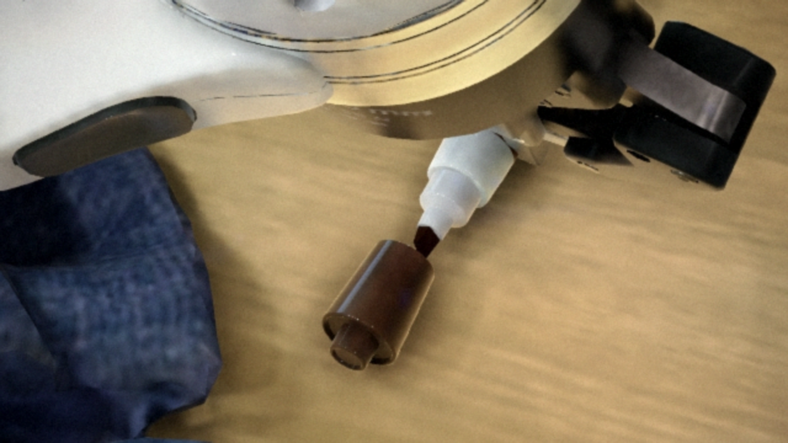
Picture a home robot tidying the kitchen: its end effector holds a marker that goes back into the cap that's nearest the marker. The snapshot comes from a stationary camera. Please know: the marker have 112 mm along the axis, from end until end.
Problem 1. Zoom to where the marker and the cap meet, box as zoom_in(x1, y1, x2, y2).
zoom_in(330, 90, 540, 300)
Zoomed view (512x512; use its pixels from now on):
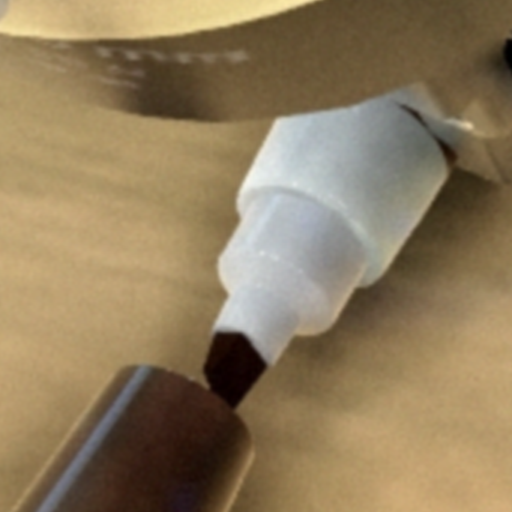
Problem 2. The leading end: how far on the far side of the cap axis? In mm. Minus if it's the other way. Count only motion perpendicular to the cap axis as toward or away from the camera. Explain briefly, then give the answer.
Leading end at [213, 404], cap at [182, 415]
Gap along the axis ≈ 2.8 mm
Pushed straight in, it lands at [200, 428]
Its miss has a component of 2.0 px further from the camera
Scale that way ≈ 4.79 px/mm
Offset = 2.0 / 4.79 = 0.4 mm
Answer: +0.4
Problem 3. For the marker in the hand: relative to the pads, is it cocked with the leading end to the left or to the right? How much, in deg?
0 degrees
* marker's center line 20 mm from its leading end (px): [309, 243]
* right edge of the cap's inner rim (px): [247, 453]
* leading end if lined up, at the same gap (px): [196, 392]
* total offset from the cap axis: 2.0 mm
